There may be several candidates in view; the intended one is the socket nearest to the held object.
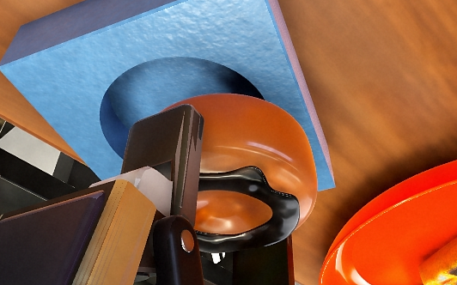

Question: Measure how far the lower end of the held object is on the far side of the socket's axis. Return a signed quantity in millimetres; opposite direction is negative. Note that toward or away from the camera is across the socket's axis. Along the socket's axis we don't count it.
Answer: 0

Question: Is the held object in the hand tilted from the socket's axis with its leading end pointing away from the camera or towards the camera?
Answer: Towards

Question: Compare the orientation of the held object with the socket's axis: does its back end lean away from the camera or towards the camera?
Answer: Away

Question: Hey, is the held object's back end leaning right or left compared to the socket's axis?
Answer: Right
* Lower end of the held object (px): (222, 152)
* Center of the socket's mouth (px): (186, 127)
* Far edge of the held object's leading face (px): (217, 200)
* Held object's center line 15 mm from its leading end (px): (223, 188)
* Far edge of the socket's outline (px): (185, 182)
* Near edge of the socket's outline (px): (187, 57)
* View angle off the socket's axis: 44°
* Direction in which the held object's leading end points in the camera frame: [-0.02, -0.77, 0.64]
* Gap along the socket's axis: 11 mm
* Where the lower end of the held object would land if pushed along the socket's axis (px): (223, 130)
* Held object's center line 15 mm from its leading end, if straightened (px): (222, 186)
